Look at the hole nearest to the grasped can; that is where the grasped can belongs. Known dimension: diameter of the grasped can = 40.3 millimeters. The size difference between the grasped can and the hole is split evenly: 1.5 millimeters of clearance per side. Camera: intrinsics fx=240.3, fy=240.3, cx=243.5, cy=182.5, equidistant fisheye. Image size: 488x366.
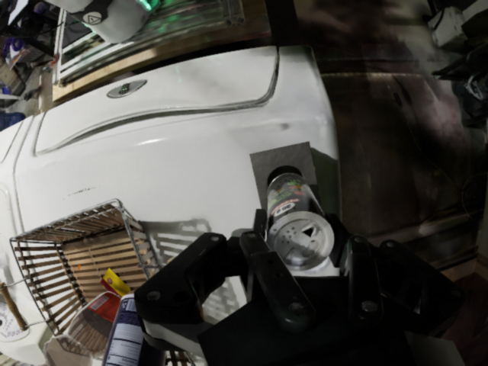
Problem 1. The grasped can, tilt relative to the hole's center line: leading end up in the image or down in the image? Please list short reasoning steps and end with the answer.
Leading end at (288, 193)
50 mm back along its center line: (294, 215)
If it were straight, that would be at (292, 205)
The difference has a component of 9.9 px down in the image
At about 1.33 px/mm, that's 9.9 / 1.33 = 7.4 mm
Its rear end leans asin(7.4 / 50) = 9° that way, so its leading end points up in the image
So: up
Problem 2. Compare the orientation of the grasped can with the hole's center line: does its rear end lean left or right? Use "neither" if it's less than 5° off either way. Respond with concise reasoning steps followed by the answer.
Leading end at (288, 193)
50 mm back along its center line: (294, 215)
If it were straight, that would be at (292, 205)
The difference has a component of 2.4 px right
At about 1.36 px/mm, that's 2.4 / 1.36 = 1.8 mm
Its rear end leans asin(1.8 / 50) = 2° that way, so its leading end points left
So: neither
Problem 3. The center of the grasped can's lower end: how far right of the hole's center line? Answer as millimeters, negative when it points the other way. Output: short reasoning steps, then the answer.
Leading end at (288, 193), hole at (286, 186)
Gap along the axis ≈ 30.9 mm
Pushed straight in, it lands at (287, 188)
Its miss has a component of 1.0 px right
Scale that way ≈ 0.94 px/mm
Offset = 1.0 / 0.94 = 1.1 mm
So: 1.1
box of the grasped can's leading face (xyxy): [267, 172, 310, 213]
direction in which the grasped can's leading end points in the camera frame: [0.10, -0.27, 0.96]
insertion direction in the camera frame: [0.14, -0.12, 0.98]
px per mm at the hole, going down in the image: 0.9
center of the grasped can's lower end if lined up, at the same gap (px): (287, 190)
